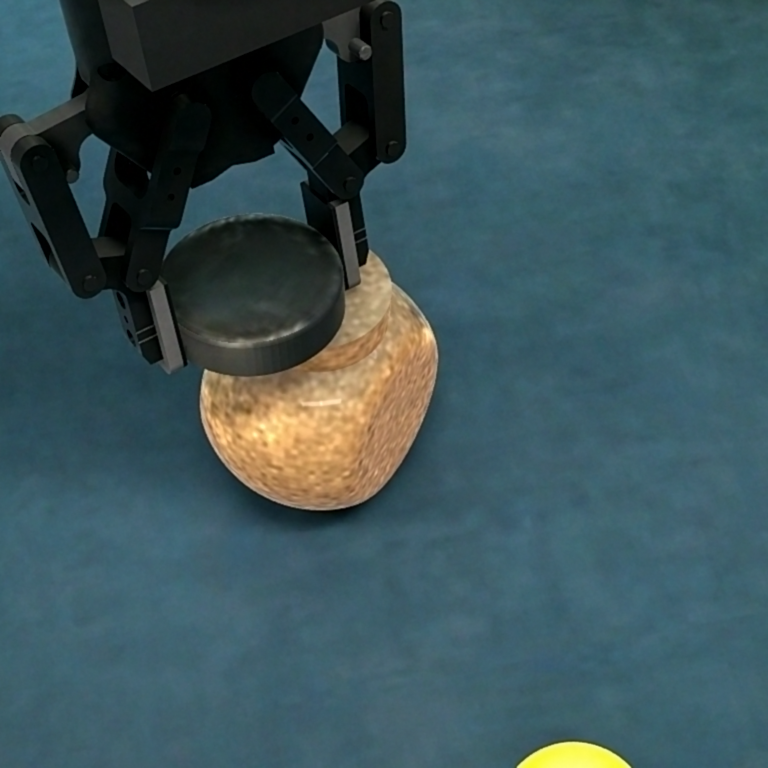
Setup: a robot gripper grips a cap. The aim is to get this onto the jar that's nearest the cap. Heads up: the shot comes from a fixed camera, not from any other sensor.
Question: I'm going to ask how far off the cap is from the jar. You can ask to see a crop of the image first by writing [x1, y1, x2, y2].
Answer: [0, 170, 450, 620]
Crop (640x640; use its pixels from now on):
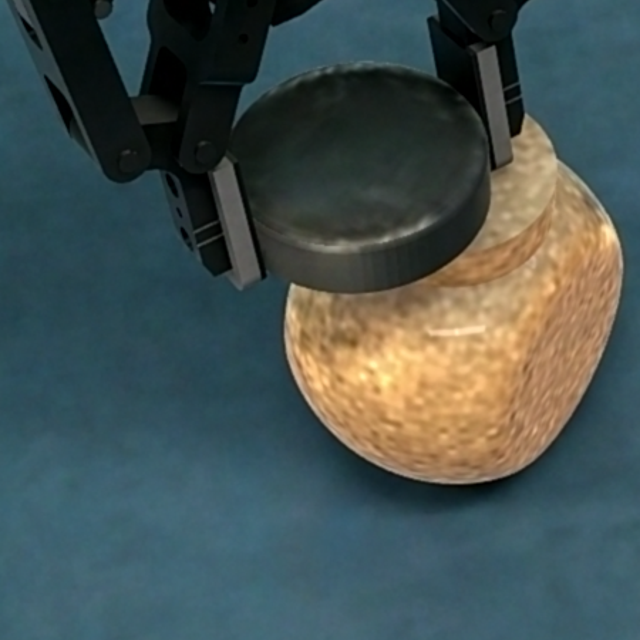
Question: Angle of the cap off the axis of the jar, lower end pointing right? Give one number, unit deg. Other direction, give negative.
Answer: 1
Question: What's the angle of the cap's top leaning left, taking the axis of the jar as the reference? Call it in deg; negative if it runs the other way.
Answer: 1
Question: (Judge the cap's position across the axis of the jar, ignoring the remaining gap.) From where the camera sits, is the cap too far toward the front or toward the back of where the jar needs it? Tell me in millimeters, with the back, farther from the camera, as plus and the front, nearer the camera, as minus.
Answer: -10.9 mm
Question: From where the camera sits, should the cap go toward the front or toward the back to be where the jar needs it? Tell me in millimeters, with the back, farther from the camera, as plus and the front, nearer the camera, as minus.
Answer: +10.9 mm
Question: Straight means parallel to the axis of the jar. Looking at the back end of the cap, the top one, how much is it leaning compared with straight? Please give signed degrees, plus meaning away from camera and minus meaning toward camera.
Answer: +4°
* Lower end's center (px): (360, 197)
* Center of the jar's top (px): (449, 170)
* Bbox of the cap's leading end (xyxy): [229, 106, 490, 294]
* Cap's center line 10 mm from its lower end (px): (357, 168)
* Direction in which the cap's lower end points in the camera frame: [0.03, 0.67, 0.74]
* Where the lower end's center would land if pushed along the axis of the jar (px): (361, 209)
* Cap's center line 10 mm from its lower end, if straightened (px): (358, 170)
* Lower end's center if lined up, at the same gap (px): (449, 158)
